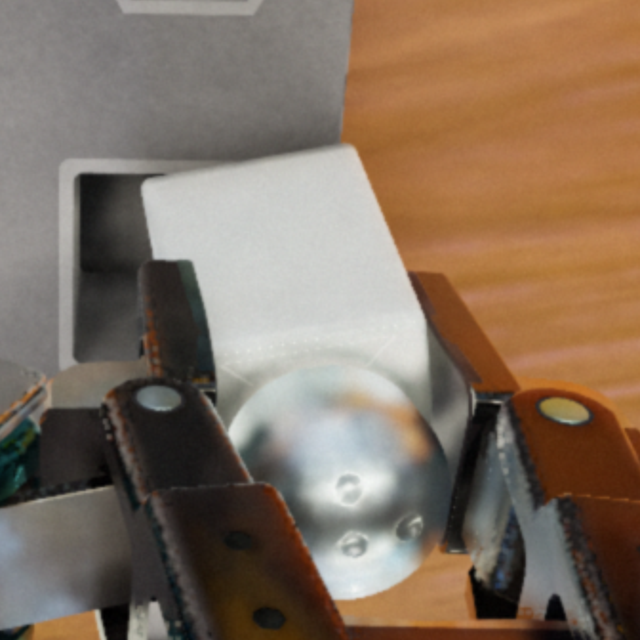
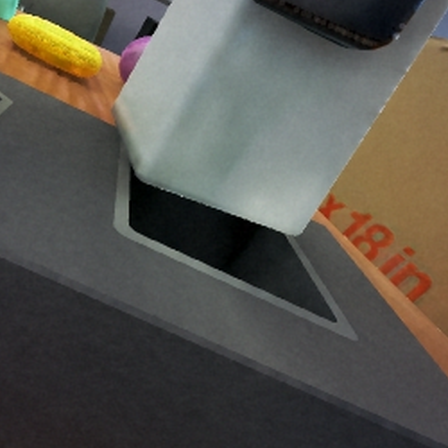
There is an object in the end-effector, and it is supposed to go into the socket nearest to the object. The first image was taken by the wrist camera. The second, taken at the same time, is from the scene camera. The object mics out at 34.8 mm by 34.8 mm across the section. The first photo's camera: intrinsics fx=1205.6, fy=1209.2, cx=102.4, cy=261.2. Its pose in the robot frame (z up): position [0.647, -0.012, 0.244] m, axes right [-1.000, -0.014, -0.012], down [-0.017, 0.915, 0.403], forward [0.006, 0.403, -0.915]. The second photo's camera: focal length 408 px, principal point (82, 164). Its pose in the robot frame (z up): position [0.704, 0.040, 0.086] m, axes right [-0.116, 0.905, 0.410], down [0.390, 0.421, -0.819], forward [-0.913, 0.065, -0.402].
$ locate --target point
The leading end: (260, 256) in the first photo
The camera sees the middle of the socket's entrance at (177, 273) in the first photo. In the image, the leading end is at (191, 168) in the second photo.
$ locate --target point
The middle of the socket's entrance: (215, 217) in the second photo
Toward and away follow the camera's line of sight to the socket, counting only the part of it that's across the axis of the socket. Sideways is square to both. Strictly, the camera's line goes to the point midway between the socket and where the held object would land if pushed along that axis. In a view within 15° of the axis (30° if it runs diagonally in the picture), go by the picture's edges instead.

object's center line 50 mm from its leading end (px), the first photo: (309, 407)
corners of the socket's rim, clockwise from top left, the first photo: (73, 172), (289, 176), (274, 367), (72, 363)
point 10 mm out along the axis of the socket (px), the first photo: (180, 298)
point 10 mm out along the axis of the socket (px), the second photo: (245, 173)
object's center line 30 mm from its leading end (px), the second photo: (273, 33)
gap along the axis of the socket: 2.4 mm
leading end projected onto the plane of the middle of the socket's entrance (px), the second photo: (185, 177)
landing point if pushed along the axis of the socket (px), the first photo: (258, 251)
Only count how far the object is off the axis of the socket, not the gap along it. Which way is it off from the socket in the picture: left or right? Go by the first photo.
Right
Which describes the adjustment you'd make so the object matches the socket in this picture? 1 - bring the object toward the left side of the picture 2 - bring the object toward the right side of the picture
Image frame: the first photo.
1
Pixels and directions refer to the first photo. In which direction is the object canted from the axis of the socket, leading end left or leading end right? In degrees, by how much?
left, 1 degree
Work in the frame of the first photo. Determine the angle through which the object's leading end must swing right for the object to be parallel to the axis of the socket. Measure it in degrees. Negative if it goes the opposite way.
+1
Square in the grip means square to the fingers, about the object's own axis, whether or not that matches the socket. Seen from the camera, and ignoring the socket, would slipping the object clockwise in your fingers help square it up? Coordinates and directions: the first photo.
Yes
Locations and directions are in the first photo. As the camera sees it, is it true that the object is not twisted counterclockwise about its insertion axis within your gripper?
No
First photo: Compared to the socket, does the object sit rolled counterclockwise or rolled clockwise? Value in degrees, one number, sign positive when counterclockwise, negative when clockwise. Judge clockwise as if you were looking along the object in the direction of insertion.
+11
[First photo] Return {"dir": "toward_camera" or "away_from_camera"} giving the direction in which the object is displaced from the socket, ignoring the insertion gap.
{"dir": "toward_camera"}
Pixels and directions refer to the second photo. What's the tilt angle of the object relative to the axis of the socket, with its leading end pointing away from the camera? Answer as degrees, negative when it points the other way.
-1
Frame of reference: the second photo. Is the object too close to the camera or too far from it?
Too far
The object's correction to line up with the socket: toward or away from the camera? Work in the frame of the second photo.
Toward
